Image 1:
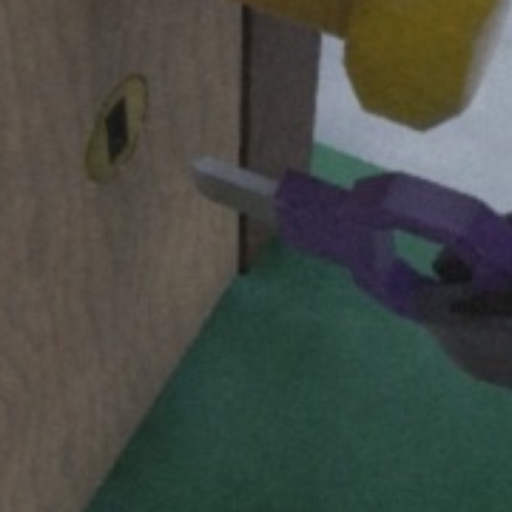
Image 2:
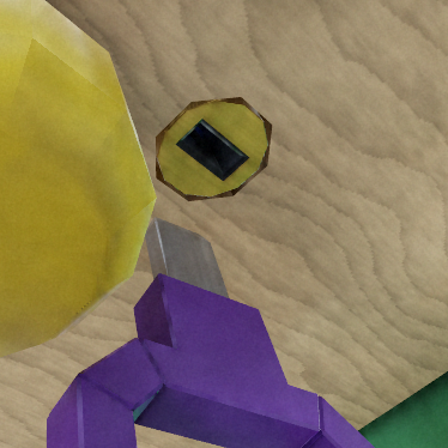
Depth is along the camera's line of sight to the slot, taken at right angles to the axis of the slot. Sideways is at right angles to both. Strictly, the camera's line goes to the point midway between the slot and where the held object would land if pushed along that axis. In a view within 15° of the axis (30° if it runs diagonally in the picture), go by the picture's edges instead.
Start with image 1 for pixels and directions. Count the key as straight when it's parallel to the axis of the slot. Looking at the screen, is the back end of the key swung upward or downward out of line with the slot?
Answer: upward
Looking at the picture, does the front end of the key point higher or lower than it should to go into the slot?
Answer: lower
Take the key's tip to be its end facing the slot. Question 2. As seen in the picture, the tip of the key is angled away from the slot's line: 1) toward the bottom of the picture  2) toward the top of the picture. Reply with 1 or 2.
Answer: 1
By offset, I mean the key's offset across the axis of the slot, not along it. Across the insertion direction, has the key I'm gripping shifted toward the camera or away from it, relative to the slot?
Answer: It has shifted toward the camera.
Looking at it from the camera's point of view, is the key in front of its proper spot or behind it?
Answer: front
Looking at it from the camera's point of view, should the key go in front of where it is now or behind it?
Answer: behind
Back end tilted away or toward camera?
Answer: toward
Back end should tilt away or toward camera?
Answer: away
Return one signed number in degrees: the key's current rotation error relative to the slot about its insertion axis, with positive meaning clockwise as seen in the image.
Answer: -15
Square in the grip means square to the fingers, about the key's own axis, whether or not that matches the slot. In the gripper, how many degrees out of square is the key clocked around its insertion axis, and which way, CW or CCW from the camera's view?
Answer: 11° CCW
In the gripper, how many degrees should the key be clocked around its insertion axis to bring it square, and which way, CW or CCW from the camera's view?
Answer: 11° CW
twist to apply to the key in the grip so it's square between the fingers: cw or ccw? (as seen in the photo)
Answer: cw
